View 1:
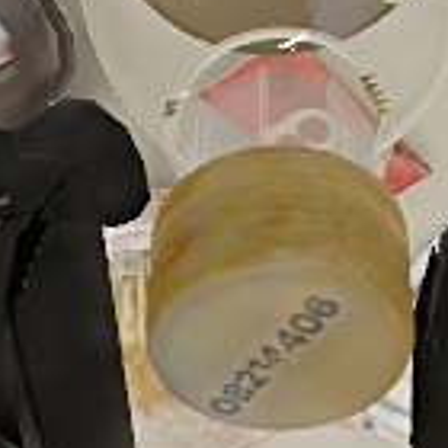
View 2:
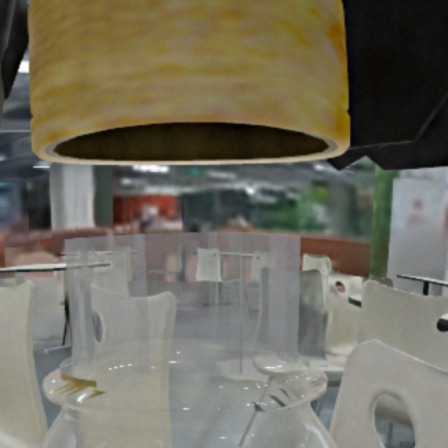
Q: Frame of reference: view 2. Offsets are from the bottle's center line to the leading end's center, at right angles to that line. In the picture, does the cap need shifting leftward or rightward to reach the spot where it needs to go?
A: It needs shifting leftward.

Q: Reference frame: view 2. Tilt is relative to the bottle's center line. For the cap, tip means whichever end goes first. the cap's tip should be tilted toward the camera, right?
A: no

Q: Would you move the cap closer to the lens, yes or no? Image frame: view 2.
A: No

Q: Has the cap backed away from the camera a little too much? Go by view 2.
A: No
